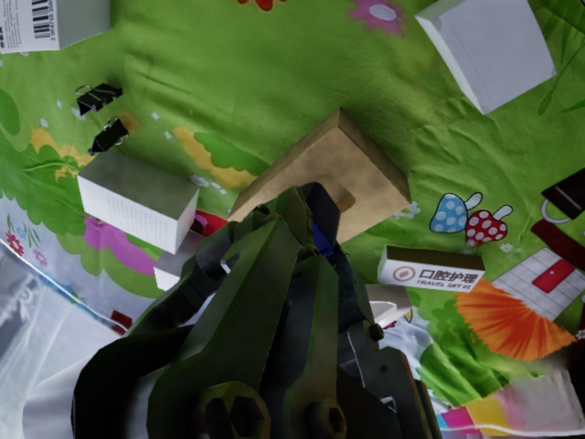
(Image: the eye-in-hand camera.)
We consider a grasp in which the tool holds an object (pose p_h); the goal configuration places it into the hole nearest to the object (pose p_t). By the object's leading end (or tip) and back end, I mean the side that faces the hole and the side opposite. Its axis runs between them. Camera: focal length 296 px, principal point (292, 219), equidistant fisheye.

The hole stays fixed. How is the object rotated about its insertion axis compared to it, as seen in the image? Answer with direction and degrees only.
clockwise 10 degrees
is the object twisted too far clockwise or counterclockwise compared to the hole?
clockwise
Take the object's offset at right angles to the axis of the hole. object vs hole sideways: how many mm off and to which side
7 mm, left
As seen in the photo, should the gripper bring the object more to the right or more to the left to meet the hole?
It should bring it more to the right.
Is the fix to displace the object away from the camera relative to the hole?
Yes
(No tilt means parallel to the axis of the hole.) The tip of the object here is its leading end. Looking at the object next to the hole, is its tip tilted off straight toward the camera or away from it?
Its tip is tilted off away from the camera.
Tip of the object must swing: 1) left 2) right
1
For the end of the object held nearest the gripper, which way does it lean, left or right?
left
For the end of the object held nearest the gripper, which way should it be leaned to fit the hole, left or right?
right
